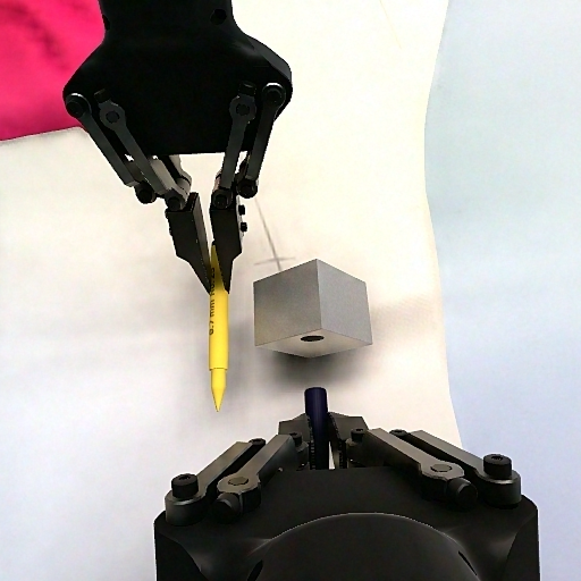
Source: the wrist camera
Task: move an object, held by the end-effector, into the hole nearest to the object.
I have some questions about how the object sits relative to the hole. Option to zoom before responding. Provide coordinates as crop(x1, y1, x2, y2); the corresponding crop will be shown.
crop(230, 330, 410, 510)
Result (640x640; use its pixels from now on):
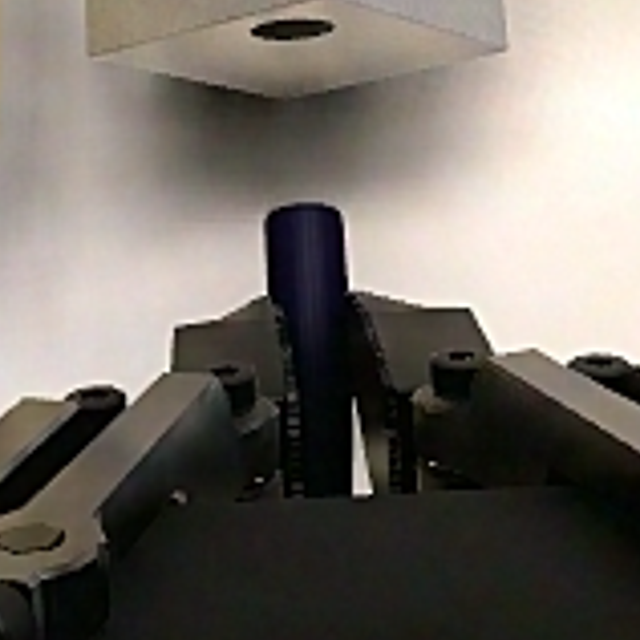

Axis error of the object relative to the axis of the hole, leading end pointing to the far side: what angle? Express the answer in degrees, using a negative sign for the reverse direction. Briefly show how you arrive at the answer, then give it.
If it were straight, the object would be seen about 82° from end-on
It's seen about 73° from end-on
Its rear end leans 82 - 73 = 9° to the near side, so its leading end points to the far side
So: 9

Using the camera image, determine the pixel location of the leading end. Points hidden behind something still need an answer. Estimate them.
(302, 214)

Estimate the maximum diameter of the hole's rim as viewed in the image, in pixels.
85

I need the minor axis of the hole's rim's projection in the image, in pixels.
21

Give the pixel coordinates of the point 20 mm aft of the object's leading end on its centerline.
(312, 361)

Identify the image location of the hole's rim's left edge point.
(250, 32)

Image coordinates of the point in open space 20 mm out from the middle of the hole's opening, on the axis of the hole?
(302, 170)

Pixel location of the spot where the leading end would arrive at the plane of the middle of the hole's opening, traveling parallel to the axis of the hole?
(290, 35)

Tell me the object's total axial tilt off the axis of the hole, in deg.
9
